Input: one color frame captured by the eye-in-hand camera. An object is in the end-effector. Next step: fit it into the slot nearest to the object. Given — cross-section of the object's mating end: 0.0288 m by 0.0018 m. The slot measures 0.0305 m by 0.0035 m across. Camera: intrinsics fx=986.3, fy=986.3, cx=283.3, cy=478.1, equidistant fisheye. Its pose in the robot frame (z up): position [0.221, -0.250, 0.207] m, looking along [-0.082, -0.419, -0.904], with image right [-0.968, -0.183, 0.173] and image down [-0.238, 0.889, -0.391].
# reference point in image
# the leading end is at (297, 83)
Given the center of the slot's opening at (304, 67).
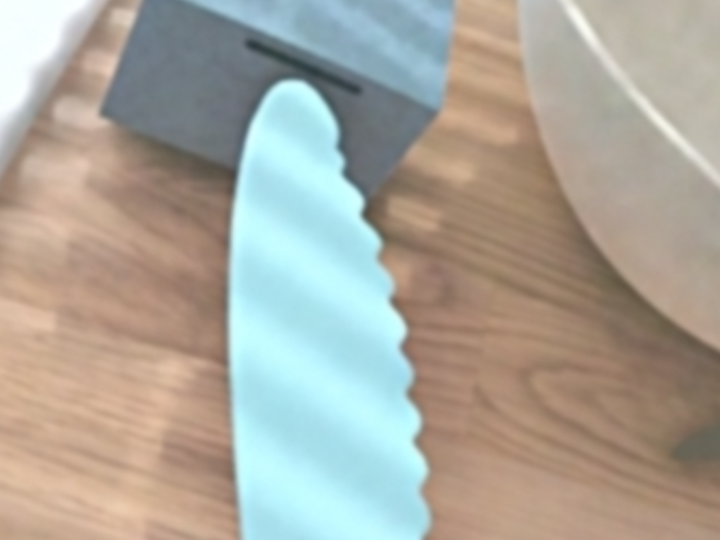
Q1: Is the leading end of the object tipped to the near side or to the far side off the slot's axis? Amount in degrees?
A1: near side, 2.3 degrees

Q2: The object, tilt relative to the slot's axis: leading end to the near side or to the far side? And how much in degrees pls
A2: near side, 2.3 degrees

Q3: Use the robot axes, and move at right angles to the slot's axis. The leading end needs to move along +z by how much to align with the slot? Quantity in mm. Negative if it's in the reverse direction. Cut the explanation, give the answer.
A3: 0

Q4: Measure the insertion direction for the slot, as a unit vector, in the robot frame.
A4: [0.00, -1.00, 0.00]

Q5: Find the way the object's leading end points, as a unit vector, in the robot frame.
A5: [0.21, -0.98, 0.04]

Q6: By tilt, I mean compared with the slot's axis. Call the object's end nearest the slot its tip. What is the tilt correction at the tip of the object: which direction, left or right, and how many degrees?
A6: Right, 12.2°

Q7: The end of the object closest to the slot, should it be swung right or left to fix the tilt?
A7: It should be swung right.

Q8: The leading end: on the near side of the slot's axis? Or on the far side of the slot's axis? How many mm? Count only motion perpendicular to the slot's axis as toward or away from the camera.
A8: 0 mm
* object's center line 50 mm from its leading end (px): (304, 260)
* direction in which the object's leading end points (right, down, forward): [-0.02, -0.93, 0.36]
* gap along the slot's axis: 6 mm
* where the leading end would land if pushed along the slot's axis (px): (301, 67)
